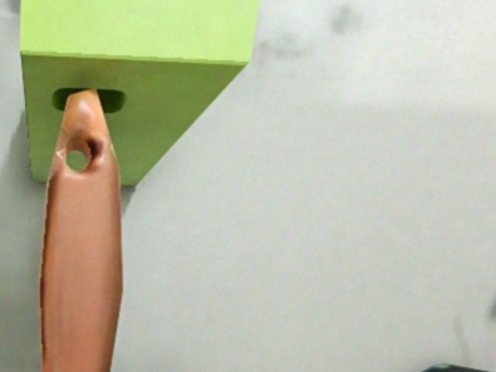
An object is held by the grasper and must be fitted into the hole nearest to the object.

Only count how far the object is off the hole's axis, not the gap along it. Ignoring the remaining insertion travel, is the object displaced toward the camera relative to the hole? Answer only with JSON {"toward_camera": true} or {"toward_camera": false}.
{"toward_camera": true}
